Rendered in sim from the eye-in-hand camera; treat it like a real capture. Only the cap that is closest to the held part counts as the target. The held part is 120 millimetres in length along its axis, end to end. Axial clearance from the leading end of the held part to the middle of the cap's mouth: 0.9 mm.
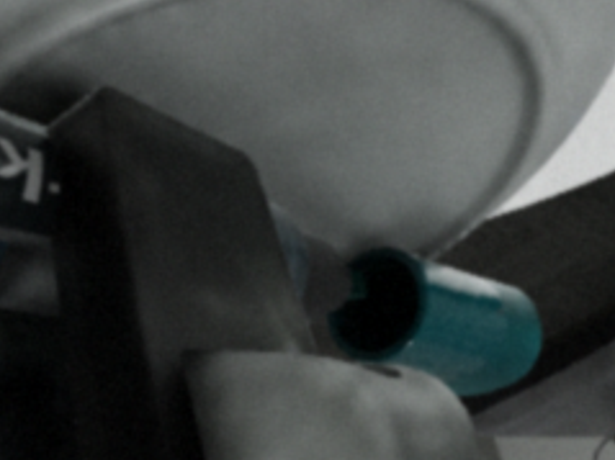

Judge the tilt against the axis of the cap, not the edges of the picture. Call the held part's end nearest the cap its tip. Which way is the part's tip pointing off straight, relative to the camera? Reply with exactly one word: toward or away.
away
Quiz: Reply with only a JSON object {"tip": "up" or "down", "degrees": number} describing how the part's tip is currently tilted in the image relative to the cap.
{"tip": "up", "degrees": 4.7}
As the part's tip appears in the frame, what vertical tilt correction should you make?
Tip tilted down
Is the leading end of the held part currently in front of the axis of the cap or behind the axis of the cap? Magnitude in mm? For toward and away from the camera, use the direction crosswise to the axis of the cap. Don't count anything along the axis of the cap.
3.3 mm behind
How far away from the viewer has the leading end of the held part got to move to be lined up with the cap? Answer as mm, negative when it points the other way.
-3.3
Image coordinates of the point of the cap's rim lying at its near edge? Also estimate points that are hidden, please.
(415, 317)
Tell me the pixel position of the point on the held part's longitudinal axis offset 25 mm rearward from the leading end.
(249, 266)
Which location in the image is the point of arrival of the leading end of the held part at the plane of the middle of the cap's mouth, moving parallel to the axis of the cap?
(359, 288)
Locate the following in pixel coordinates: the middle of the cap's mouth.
(374, 303)
